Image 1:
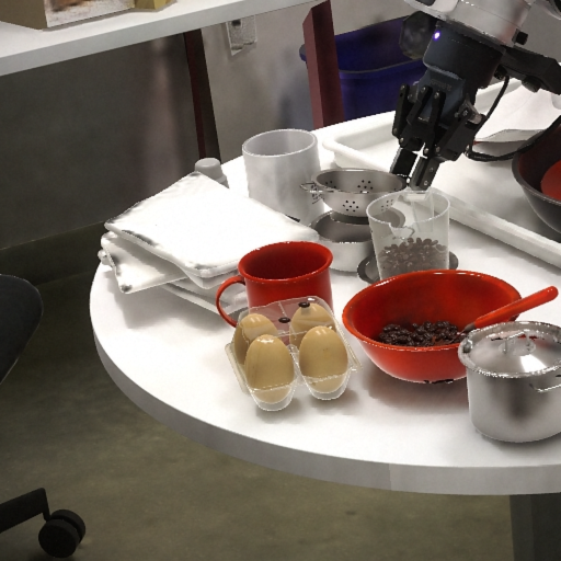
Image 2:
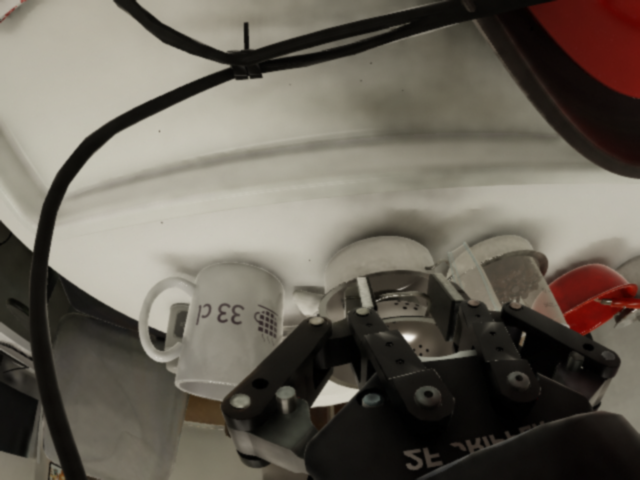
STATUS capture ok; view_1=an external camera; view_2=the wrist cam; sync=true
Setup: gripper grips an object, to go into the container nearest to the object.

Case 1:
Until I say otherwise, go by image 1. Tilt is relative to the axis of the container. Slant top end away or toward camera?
toward
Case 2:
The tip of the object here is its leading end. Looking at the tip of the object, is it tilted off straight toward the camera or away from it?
Toward
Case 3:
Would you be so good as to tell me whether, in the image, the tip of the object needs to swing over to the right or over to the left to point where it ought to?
It needs to swing 9° over to the right.
